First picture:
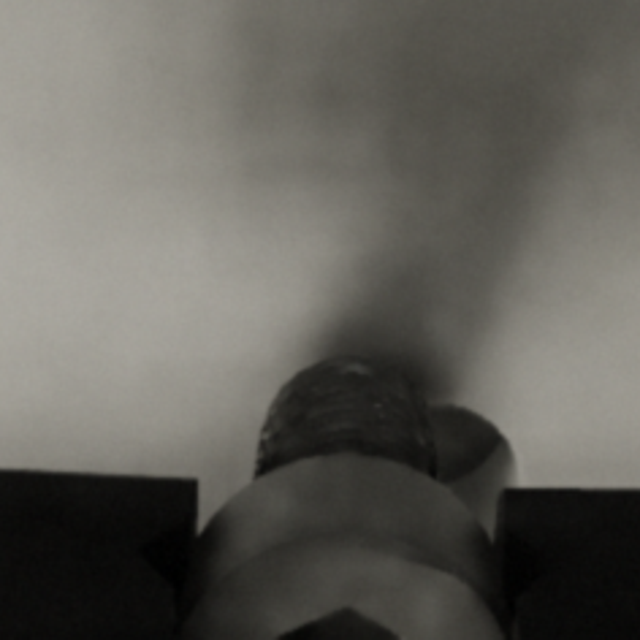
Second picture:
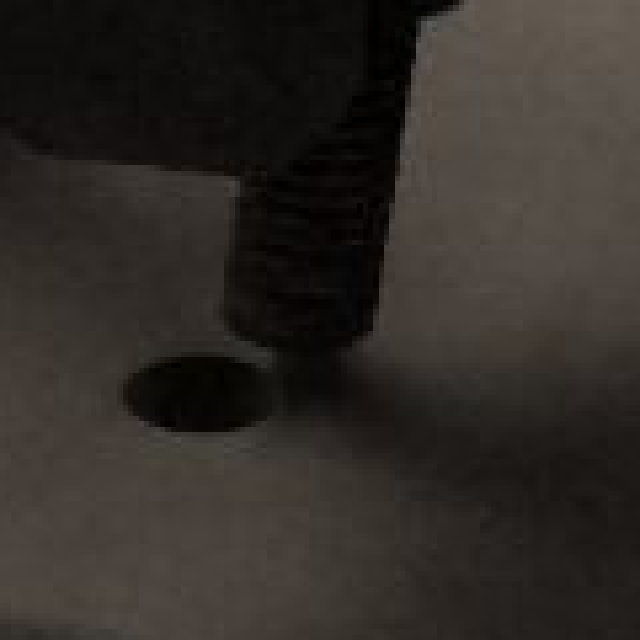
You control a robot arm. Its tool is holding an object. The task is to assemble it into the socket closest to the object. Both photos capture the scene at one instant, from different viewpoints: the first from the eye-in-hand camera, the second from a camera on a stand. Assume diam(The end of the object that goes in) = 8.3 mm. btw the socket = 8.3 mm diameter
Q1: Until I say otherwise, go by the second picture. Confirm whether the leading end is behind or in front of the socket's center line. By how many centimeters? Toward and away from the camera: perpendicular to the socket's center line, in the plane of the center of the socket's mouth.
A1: Behind, 0.28 cm

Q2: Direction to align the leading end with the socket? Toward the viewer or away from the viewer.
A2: Toward

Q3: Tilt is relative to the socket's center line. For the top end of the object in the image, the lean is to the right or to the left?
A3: right

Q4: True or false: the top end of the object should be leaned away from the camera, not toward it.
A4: True

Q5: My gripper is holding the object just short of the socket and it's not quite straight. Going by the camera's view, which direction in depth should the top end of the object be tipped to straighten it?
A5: Away from the camera
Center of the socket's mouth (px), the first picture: (434, 489)
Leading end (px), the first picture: (347, 440)
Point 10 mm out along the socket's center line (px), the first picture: (440, 596)
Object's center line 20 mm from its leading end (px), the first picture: (342, 618)
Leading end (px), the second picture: (296, 318)
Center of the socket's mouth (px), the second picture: (202, 392)
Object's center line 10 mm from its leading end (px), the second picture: (320, 153)
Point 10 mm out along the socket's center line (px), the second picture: (201, 223)
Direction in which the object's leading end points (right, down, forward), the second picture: [-0.08, 0.87, 0.49]
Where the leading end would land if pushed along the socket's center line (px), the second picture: (296, 367)
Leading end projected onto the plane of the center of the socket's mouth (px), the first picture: (348, 413)
